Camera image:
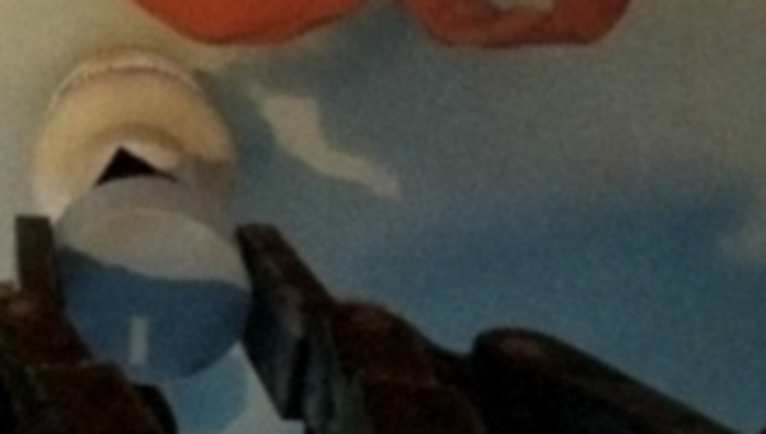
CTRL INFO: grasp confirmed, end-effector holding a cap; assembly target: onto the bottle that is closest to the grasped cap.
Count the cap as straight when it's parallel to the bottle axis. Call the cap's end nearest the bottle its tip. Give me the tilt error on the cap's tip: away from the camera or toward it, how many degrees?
Toward the camera, 8°
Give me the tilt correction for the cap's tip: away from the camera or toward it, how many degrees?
Away from the camera, 8°
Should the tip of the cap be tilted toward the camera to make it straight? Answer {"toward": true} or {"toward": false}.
{"toward": false}
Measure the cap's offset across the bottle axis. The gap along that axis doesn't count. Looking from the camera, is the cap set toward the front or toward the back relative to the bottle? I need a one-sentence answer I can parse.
It is set toward the back.
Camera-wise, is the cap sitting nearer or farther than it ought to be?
farther
